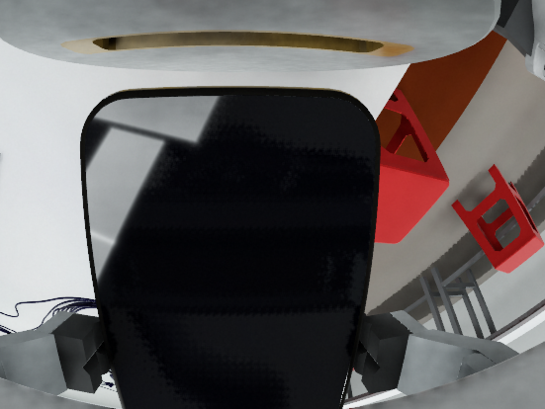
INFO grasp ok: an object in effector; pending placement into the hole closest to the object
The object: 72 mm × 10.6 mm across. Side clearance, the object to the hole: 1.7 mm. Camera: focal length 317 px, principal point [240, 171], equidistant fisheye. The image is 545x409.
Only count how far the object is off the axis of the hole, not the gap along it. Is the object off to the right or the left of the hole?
It's off to the left.
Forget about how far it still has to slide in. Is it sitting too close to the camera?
Yes
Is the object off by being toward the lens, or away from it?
Toward the lens, 5.9 mm.
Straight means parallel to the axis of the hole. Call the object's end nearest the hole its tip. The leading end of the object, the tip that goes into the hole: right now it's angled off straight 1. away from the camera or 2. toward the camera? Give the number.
1
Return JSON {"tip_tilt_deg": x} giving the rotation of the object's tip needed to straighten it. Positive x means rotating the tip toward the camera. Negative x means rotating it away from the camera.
{"tip_tilt_deg": 3}
